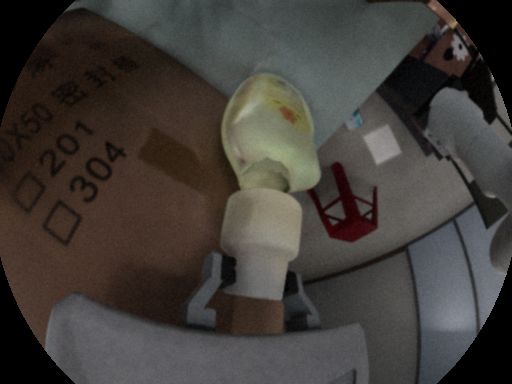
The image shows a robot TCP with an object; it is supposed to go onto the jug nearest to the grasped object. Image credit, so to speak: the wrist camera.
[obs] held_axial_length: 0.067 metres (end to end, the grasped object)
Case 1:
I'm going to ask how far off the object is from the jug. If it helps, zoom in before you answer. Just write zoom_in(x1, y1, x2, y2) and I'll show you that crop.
zoom_in(100, 100, 340, 340)
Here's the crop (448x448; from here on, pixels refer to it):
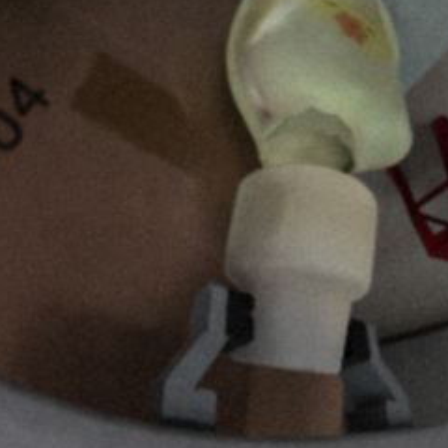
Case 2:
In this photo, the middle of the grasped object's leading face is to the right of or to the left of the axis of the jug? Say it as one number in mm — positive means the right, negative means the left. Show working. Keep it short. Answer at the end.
Leading end at [307, 201], jug at [308, 162]
Gap along the axis ≈ 37.7 mm
Pushed straight on, it lands at [311, 137]
Its miss has a component of 1.3 px to the right
Scale that way ≈ 1.97 px/mm
Offset = 1.3 / 1.97 = 0.7 mm
Answer: 0.7
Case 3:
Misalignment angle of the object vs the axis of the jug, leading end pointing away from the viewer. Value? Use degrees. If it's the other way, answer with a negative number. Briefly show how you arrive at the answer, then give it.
If it were straight, the object would be seen about 56° from end-on
It's seen about 62° from end-on
Its rear end leans 62 - 56 = 6° away from the viewer, so its leading end points toward the viewer
Answer: -6
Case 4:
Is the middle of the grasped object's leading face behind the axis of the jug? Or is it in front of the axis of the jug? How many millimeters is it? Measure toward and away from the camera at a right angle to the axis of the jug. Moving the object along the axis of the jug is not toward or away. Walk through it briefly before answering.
Leading end at [307, 201], jug at [308, 162]
Gap along the axis ≈ 37.7 mm
Pushed straight on, it lands at [311, 137]
Its miss has a component of 25.2 px toward the viewer
Scale that way ≈ 1.34 px/mm
Offset = 25.2 / 1.34 = 18.8 mm
Answer: in front, 18.8 mm
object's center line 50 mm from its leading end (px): [290, 321]
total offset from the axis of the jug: 18.8 mm
